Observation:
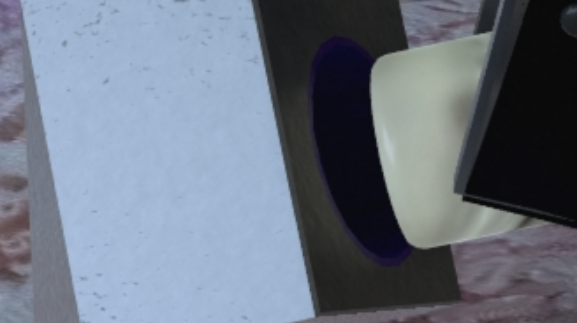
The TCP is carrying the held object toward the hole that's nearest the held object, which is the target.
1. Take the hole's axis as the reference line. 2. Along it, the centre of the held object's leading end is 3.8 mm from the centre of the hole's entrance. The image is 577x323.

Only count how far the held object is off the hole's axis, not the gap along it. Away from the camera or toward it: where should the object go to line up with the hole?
Away from it

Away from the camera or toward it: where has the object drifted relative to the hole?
Toward it

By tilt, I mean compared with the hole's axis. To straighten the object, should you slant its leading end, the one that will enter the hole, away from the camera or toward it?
away
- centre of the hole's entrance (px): [366, 151]
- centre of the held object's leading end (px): [391, 154]
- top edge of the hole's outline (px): [338, 44]
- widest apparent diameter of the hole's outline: 221 px
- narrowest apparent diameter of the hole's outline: 91 px
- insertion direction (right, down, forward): [-0.88, 0.23, 0.42]
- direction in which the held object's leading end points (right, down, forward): [-0.97, 0.20, 0.16]
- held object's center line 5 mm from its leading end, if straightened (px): [425, 145]
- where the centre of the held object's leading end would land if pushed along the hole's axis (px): [365, 161]
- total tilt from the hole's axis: 16°
